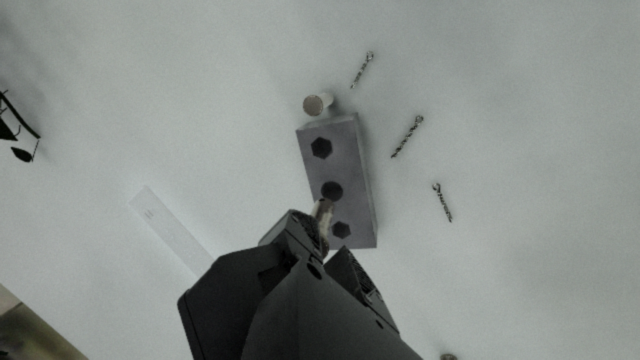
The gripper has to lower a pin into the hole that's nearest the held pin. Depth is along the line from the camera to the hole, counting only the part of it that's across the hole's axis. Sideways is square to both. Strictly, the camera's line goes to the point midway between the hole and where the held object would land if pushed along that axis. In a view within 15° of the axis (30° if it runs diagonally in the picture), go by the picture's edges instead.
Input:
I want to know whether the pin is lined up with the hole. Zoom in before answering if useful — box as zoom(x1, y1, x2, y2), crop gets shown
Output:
zoom(260, 150, 360, 250)
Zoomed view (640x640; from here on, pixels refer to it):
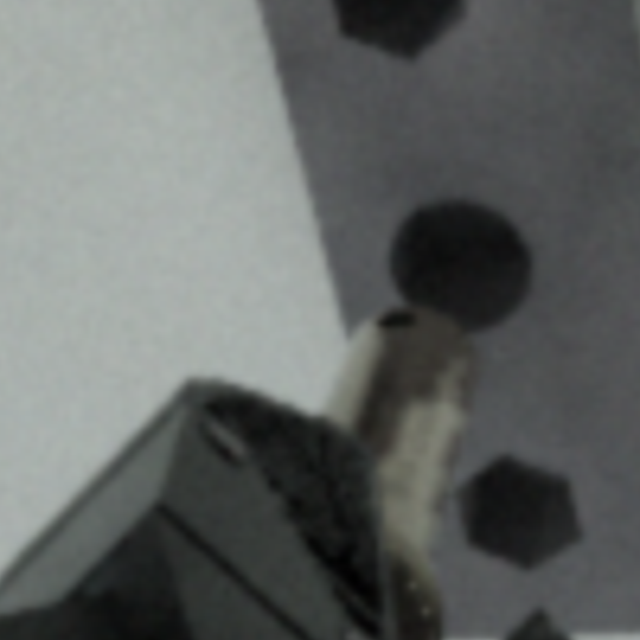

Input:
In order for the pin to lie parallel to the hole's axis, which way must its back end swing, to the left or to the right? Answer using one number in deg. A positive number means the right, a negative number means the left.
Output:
-2

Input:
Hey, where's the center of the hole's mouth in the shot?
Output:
(459, 266)

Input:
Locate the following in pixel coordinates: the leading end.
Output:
(414, 366)

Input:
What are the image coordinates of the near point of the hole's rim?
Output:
(486, 207)

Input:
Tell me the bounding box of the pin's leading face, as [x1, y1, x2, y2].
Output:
[347, 304, 481, 426]

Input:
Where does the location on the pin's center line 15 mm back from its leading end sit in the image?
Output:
(396, 414)

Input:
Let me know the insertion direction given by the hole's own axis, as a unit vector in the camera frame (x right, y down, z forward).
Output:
[0.23, -0.38, 0.89]

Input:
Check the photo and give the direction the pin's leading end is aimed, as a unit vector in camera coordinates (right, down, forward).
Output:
[0.18, -0.34, 0.92]

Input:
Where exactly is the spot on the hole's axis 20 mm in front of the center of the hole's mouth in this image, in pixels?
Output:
(435, 321)

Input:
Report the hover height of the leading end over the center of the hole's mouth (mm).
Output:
37.2

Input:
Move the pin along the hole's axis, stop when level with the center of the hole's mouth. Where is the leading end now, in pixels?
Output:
(462, 258)

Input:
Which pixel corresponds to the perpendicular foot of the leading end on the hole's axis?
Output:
(411, 375)

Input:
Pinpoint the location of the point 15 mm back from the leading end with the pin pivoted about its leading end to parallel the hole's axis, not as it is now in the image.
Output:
(390, 419)
